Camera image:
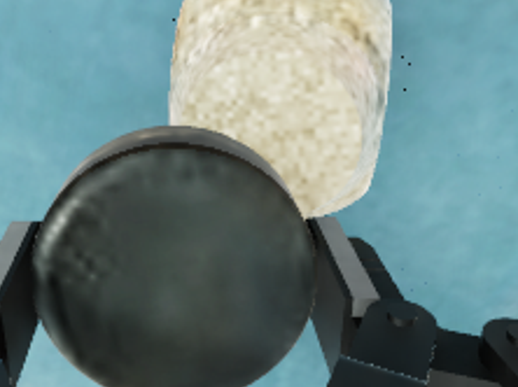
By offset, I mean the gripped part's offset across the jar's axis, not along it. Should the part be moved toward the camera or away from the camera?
toward the camera

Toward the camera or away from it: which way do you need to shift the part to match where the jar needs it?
Toward

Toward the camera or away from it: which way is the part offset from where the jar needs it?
Away

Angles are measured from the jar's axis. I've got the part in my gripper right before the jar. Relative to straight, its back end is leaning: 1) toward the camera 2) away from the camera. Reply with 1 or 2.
1

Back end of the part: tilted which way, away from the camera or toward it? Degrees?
Toward the camera, 11°

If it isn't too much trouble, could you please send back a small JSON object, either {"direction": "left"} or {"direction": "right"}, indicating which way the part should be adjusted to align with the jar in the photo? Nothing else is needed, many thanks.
{"direction": "right"}

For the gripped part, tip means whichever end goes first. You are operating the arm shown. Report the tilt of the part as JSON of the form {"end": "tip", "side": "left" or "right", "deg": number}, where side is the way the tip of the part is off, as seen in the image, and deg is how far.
{"end": "tip", "side": "left", "deg": 10}

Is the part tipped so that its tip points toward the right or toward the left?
Its tip points toward the left.

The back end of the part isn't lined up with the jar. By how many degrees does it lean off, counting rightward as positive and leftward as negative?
+10°
